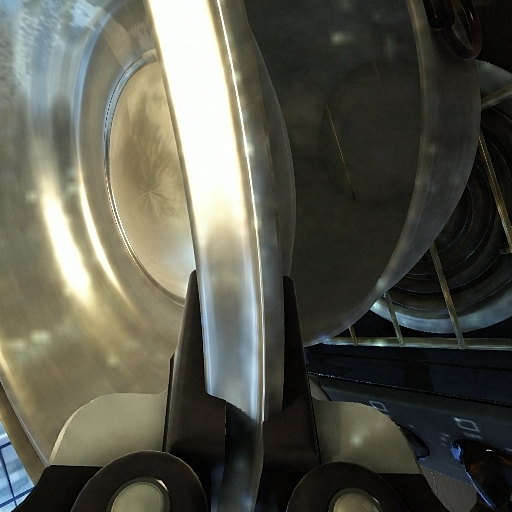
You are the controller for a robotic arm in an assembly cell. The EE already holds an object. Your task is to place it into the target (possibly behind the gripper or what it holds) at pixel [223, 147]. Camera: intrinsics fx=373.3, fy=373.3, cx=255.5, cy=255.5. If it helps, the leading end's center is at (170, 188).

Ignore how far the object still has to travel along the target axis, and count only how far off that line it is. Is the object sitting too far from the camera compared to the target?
Yes
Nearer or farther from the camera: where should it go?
nearer
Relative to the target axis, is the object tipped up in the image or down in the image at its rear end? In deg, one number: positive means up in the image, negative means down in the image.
0
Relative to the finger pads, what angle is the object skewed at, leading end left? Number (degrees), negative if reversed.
-45
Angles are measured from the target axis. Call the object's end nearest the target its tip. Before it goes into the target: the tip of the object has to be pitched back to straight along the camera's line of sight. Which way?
Toward the lens
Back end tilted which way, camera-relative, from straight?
Toward the camera.
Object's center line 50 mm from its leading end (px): (55, 204)
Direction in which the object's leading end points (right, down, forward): [0.67, -0.24, 0.70]
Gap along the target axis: 25.1 mm
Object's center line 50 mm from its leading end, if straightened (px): (49, 204)
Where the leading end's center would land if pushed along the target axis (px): (216, 182)
